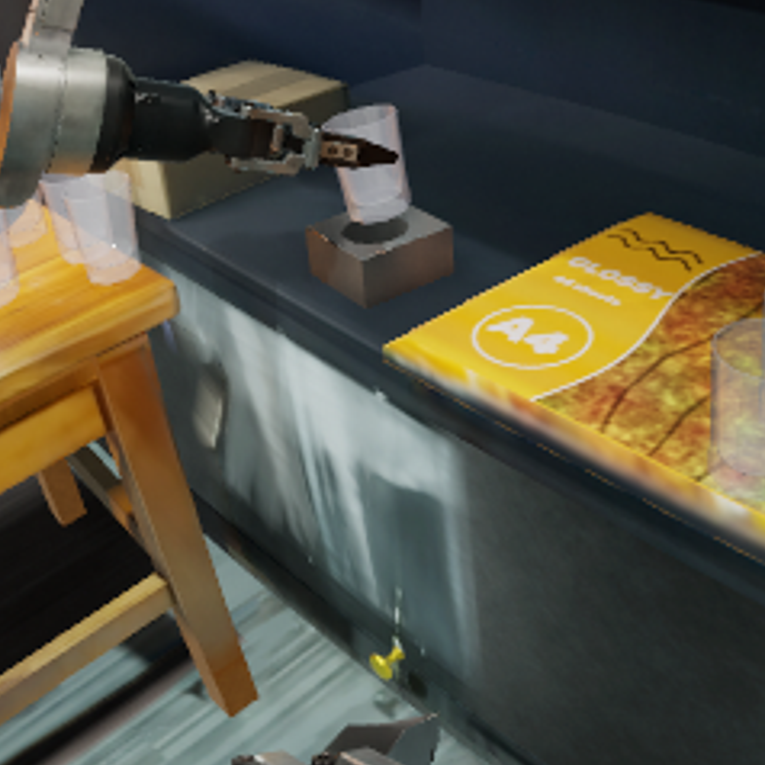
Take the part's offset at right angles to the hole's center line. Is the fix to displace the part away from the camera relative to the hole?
No
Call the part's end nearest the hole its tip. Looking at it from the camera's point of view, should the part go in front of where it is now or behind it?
front
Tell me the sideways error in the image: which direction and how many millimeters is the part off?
Right, 5.1 mm
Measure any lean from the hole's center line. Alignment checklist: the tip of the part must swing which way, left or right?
left
